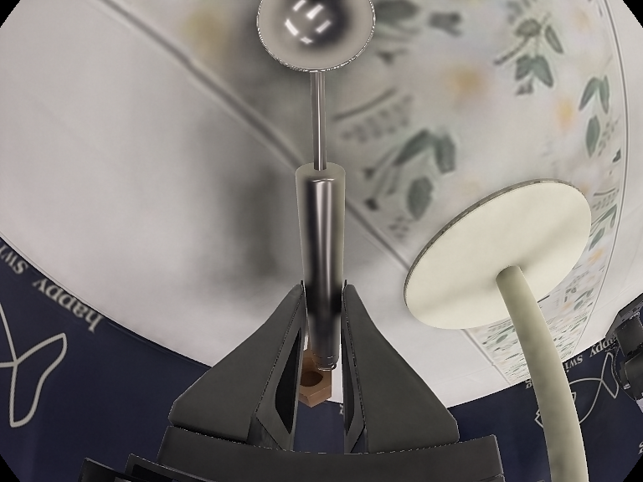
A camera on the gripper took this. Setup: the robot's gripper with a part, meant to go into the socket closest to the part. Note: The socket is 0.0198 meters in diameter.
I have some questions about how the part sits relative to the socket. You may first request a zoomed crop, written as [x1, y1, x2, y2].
[280, 300, 400, 420]
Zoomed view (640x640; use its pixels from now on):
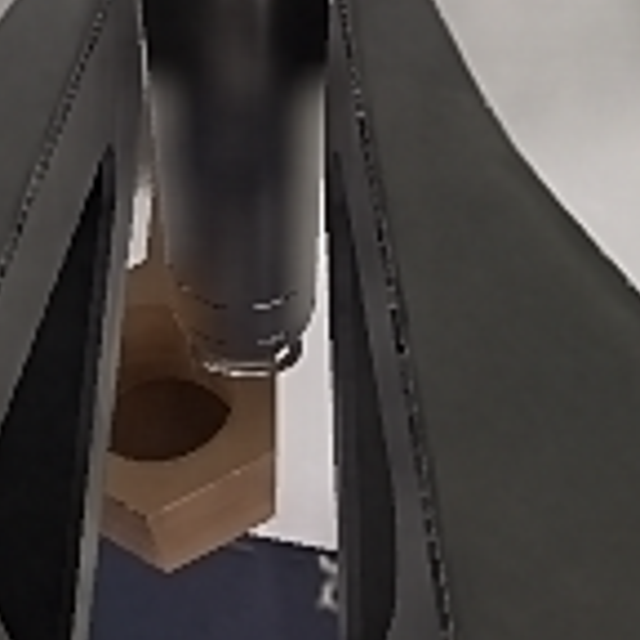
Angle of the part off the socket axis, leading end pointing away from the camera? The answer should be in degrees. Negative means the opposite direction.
-10
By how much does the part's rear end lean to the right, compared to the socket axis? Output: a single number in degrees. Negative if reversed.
2
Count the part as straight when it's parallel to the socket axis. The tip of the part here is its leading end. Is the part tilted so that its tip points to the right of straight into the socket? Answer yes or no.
no
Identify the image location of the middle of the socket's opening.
(151, 381)
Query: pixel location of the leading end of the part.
(245, 373)
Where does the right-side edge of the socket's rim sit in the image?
(237, 369)
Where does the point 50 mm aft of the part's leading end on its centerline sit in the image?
(238, 112)
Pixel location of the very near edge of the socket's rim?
(162, 461)
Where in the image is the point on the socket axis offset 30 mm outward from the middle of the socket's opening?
(128, 290)
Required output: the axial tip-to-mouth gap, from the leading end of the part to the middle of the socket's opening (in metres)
0.0003 m
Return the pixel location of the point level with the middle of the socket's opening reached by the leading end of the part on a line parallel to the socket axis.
(245, 374)
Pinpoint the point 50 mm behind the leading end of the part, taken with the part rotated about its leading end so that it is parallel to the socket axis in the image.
(236, 195)
